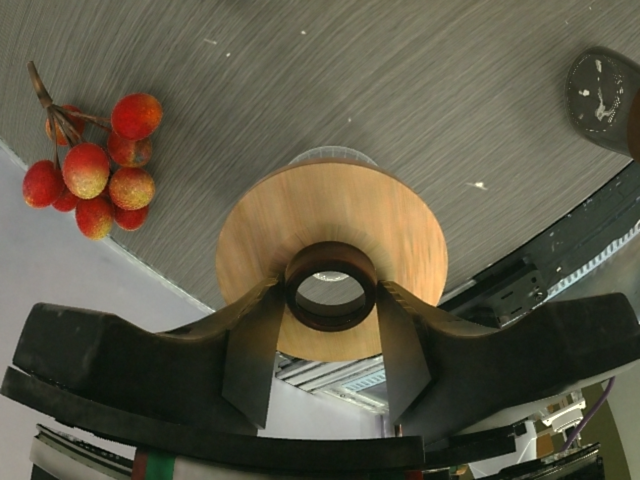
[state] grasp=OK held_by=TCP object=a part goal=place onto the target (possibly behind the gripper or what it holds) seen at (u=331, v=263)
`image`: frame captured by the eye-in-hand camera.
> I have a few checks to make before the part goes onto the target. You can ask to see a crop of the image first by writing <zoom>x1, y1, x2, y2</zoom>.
<zoom>170, 120, 520, 470</zoom>
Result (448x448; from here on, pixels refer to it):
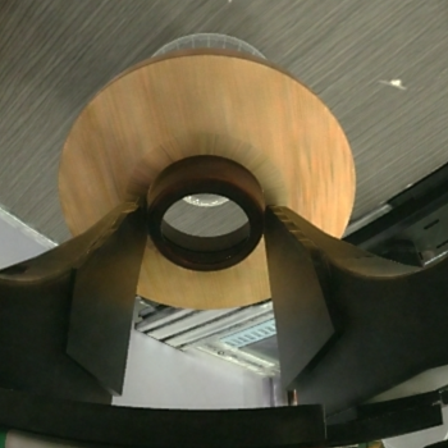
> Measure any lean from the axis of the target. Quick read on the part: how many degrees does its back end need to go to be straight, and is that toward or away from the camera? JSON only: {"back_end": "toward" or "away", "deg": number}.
{"back_end": "away", "deg": 12.2}
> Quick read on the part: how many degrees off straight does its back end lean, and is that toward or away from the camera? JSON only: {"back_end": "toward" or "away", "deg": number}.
{"back_end": "toward", "deg": 12.2}
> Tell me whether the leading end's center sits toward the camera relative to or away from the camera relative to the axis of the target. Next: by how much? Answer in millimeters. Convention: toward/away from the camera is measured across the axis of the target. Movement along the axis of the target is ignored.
Toward, 18.8 mm
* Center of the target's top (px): x=206, y=184
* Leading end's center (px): x=206, y=192
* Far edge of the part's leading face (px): x=203, y=292
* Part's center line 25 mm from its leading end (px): x=205, y=227
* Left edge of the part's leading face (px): x=68, y=186
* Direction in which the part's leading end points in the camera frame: [0.05, -0.44, 0.90]
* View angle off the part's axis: 31.7°
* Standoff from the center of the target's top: 25.3 mm
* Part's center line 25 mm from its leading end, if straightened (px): x=205, y=238
